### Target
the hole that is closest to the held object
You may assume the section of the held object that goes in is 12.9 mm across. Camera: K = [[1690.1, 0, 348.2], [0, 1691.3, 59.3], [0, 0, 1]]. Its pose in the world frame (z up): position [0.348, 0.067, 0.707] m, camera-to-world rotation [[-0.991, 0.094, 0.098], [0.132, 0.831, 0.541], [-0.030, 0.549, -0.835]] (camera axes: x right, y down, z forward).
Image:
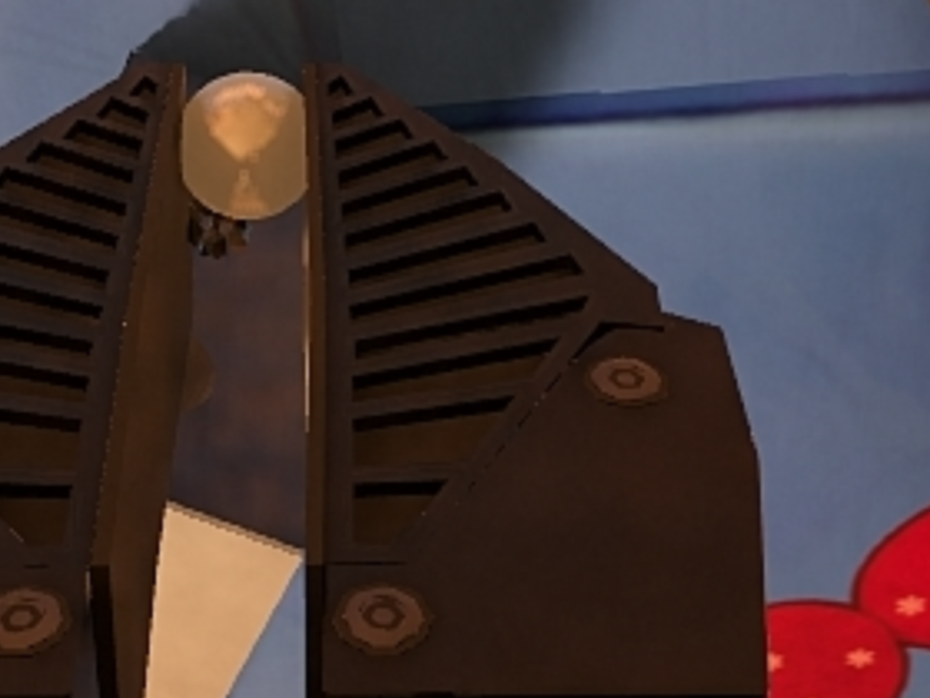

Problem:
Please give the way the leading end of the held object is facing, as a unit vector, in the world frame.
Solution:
[0.45, 0.89, -0.08]
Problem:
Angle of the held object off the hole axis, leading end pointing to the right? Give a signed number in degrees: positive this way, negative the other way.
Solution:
1
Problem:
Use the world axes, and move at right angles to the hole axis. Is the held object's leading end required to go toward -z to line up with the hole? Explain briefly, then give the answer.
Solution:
Move to the right ≈ -0.4 mm, along [-0.87, 0.47, 0.16]
Move further from the camera ≈ 4.0 mm, along [-0.14, 0.08, -0.99]
z: -0.4 × 0.16 + 4.0 × -0.99 = -4.0 mm
Answer: Yes
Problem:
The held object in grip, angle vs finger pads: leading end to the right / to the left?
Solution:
Left
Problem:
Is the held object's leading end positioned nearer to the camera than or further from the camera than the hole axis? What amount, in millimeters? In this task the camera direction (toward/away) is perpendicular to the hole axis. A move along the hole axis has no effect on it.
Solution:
Nearer, 4.0 mm
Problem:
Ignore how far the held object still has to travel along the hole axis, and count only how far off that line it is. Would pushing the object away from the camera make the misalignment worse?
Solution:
No
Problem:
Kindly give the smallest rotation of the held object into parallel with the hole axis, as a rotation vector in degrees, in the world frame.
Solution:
[4, -2, -1]
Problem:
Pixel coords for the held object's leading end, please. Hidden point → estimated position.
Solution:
(203, 254)
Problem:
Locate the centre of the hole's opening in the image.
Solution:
(151, 362)
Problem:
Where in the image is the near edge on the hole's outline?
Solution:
(132, 406)
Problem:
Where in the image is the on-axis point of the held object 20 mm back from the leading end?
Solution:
(264, 106)
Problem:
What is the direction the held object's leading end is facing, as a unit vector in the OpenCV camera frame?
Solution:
[-0.33, 0.74, 0.59]
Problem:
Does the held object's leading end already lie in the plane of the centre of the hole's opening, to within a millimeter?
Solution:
No
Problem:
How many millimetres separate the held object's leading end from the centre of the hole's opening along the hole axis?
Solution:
19.4 mm
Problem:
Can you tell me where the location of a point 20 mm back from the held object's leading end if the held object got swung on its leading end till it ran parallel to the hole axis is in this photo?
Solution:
(271, 97)
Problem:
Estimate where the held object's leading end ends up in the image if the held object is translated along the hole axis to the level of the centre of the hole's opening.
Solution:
(144, 388)
